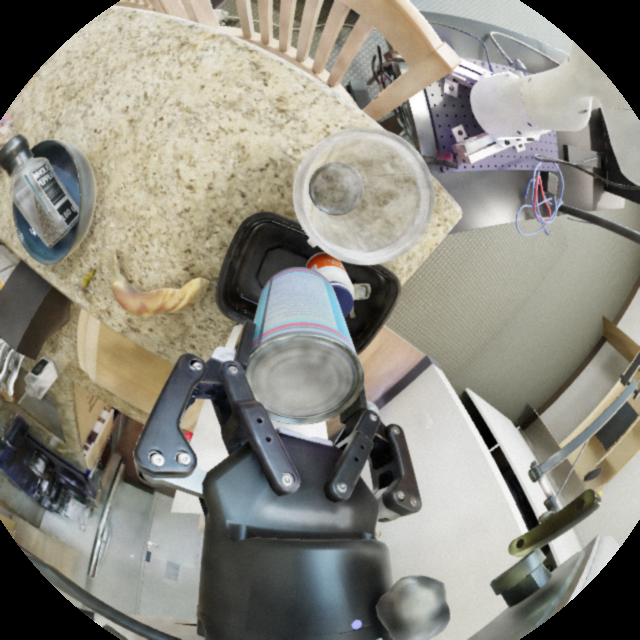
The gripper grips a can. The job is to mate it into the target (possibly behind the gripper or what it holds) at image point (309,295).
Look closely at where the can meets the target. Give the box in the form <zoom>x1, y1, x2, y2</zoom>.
<zoom>100, 100, 450, 450</zoom>
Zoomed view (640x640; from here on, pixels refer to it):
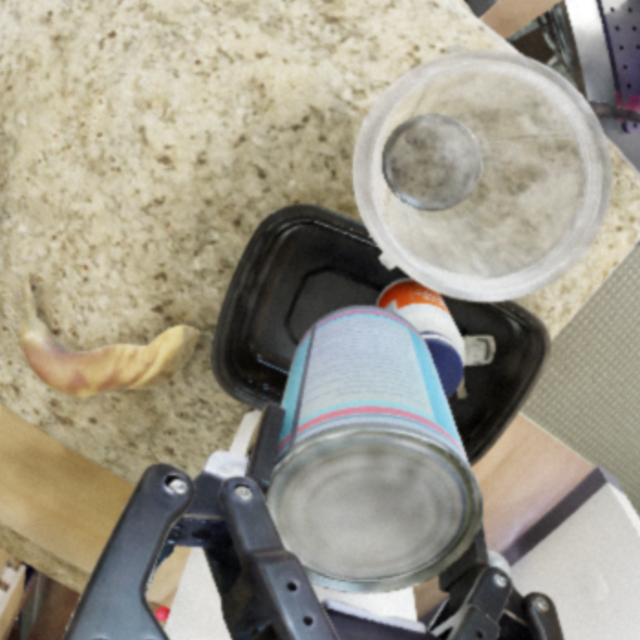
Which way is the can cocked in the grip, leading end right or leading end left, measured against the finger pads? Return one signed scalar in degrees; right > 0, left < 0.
0
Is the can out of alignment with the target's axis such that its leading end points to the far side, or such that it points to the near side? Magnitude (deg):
1° to the far side
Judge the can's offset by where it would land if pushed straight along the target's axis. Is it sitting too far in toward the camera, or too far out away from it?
Too far in toward the camera
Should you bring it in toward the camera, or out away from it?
Out away from it
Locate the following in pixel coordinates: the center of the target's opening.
x=383, y=358
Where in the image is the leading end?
x=362, y=370
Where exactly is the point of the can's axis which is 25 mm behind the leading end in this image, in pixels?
x=363, y=393
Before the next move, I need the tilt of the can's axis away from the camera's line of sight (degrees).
26
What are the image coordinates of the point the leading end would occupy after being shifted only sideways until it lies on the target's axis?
x=389, y=413
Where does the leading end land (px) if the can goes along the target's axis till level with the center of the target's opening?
x=360, y=321
